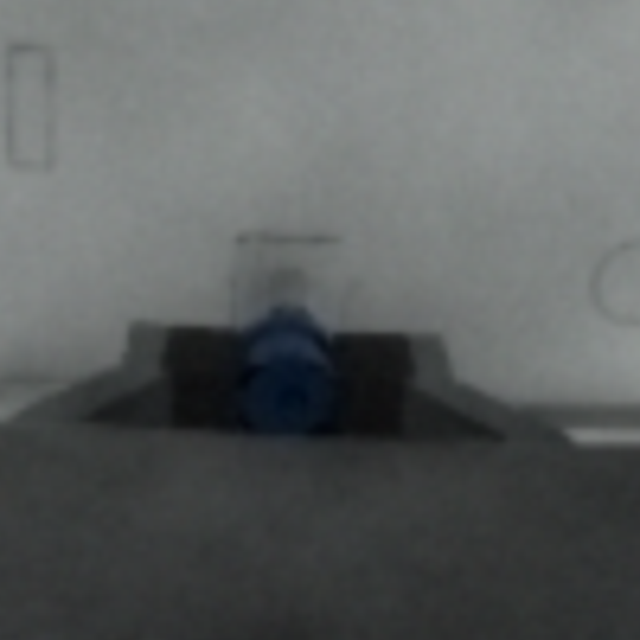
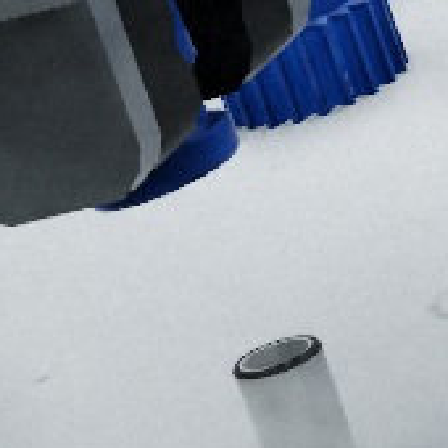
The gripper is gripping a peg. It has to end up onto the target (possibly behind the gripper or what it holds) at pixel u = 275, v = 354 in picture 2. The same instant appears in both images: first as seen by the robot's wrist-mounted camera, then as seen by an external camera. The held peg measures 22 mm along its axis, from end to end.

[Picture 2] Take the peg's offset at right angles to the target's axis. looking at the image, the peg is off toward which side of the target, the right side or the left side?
the left side
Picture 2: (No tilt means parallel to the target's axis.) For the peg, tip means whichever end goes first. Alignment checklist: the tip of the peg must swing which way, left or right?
left
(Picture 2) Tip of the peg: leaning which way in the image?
Right
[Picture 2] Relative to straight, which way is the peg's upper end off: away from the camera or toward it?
Its upper end is off away from the camera.
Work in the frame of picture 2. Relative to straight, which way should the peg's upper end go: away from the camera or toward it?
Its upper end should go toward the camera.
